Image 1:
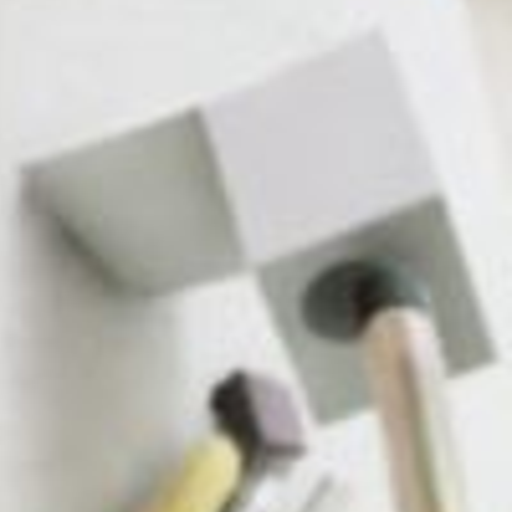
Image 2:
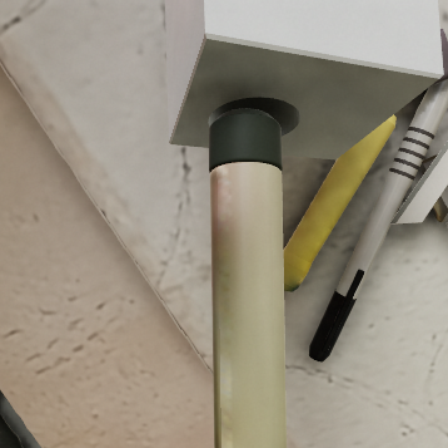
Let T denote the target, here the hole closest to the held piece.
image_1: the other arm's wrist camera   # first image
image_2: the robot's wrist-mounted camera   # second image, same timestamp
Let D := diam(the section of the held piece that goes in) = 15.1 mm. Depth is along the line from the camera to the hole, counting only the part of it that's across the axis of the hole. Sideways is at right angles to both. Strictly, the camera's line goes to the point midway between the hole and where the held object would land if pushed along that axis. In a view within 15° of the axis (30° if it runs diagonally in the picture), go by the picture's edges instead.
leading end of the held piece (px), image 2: [244, 119]
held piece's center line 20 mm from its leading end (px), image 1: [406, 376]
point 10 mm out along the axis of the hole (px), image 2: [256, 164]
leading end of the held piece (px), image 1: [386, 286]
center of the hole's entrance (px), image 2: [254, 121]
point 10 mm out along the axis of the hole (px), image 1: [362, 344]
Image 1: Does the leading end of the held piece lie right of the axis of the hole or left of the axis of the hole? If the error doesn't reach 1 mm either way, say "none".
right
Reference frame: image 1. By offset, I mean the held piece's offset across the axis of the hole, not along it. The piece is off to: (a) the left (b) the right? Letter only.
b
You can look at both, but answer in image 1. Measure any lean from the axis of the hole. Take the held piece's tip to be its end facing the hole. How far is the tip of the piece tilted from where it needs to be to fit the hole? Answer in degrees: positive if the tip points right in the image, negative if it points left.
+3.6°
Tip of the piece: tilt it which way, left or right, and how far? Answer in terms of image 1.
3.6° to the left
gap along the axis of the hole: 4.2 mm
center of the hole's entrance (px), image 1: [350, 301]
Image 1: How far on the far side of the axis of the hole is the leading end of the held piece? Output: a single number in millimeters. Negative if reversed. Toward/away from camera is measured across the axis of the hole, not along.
-5.5
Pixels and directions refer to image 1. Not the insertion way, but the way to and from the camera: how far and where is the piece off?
5.5 mm too close to the camera
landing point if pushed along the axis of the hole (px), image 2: [244, 100]
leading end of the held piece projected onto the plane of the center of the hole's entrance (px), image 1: [380, 268]
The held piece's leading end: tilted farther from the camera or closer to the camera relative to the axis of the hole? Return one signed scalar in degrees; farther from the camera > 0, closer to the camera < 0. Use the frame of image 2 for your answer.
-3.3
